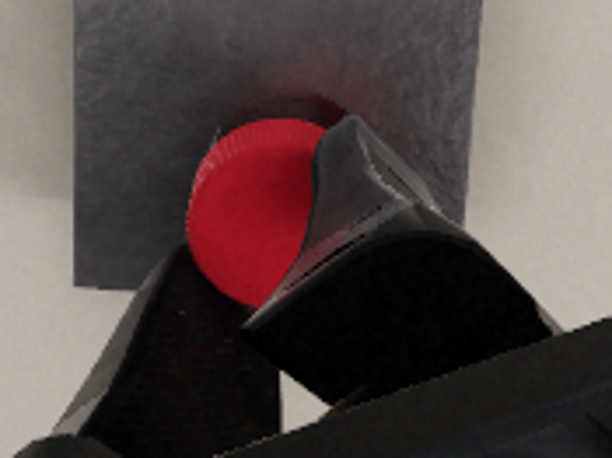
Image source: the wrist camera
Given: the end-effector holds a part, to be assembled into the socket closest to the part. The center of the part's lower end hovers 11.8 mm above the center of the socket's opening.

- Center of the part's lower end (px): (282, 199)
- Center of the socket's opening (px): (291, 172)
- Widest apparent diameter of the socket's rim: 170 px
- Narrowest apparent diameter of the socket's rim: 159 px
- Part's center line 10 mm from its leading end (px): (279, 228)
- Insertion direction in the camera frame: [0.04, -0.19, 0.98]
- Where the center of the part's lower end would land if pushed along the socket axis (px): (290, 174)
